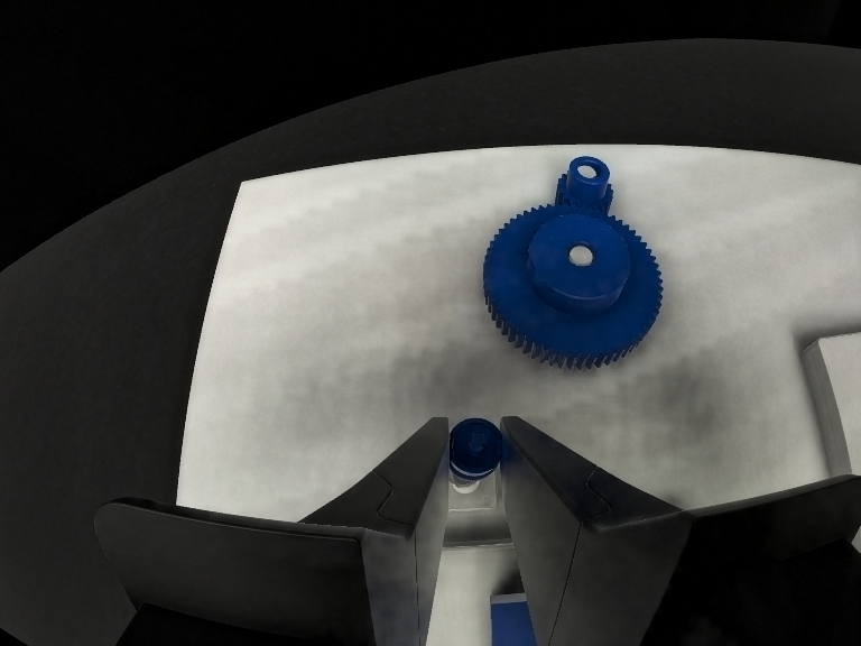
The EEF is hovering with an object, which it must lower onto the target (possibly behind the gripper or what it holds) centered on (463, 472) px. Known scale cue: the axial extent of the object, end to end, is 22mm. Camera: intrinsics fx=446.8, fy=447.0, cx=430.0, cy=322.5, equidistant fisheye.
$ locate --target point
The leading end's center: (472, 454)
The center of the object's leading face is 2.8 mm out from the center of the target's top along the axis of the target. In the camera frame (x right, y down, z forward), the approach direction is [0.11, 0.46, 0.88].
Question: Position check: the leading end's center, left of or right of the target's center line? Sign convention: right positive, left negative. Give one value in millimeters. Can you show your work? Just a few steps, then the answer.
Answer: Leading end at (472, 454), target at (463, 472)
Gap along the axis ≈ 2.8 mm
Pushed straight on, it lands at (472, 456)
Its miss has a component of 9.2 px right
Scale that way ≈ 3.8 px/mm
Offset = 9.2 / 3.8 = 2.4 mm
So: 2.4
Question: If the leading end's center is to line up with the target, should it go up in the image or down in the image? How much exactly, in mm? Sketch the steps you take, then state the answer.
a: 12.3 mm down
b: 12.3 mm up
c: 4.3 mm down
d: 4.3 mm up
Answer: Leading end at (472, 454), target at (463, 472)
Gap along the axis ≈ 2.8 mm
Pushed straight on, it lands at (472, 456)
Its miss has a component of 16.0 px up in the image
Scale that way ≈ 3.7 px/mm
Offset = 16.0 / 3.7 = 4.3 mm
So: c
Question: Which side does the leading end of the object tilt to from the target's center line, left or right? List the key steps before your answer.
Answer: Leading end at (472, 454)
20 mm back along its center line: (477, 441)
If it were straight, that would be at (470, 437)
The difference has a component of 7.4 px right
At about 4.64 px/mm, that's 7.4 / 4.64 = 1.6 mm
Its top leans asin(1.6 / 20) = 5° that way, so its leading end points left
So: Left
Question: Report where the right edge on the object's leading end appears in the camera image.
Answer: (499, 453)
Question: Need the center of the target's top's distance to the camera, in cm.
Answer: 11.9 cm
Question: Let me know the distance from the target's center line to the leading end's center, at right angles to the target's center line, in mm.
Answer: 4.9 mm
